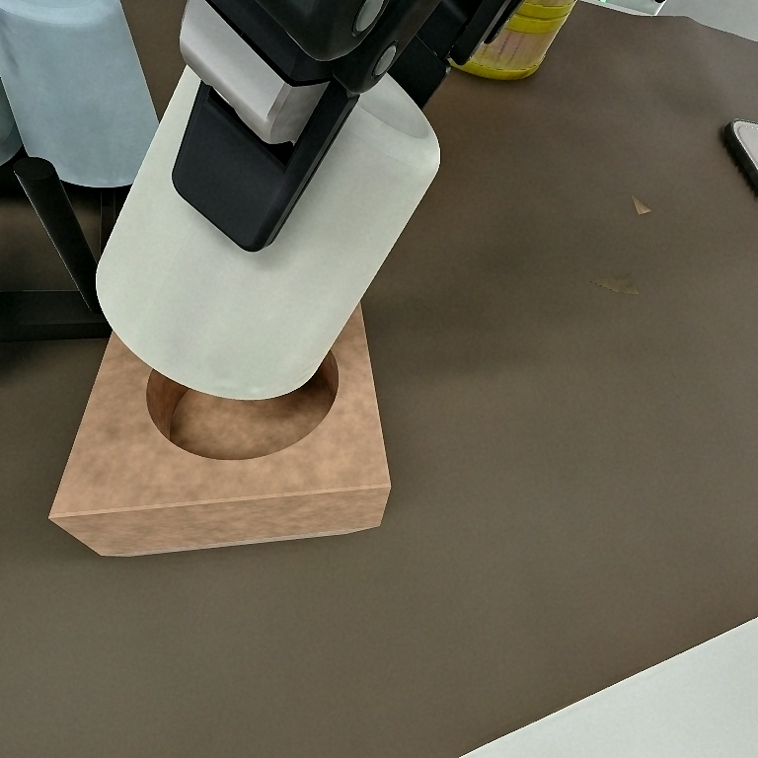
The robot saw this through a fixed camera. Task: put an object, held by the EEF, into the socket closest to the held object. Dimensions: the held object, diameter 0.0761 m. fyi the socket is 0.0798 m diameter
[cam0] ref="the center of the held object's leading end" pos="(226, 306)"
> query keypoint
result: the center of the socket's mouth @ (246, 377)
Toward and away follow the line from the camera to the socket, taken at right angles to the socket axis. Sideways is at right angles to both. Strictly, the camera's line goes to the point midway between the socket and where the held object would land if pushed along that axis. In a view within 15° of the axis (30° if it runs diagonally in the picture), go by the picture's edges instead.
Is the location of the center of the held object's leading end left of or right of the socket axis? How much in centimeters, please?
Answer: 0.11 cm left
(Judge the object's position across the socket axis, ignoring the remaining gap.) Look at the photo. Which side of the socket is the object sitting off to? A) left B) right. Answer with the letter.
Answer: A
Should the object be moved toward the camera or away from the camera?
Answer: away from the camera
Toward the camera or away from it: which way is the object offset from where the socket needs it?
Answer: Toward
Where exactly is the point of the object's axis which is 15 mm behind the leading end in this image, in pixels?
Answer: (242, 276)
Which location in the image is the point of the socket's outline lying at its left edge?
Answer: (146, 399)
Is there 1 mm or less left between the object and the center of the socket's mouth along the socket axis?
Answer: No
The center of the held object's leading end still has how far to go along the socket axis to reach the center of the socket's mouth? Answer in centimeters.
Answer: 4.42 cm
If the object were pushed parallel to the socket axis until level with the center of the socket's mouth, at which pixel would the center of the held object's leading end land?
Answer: (245, 384)
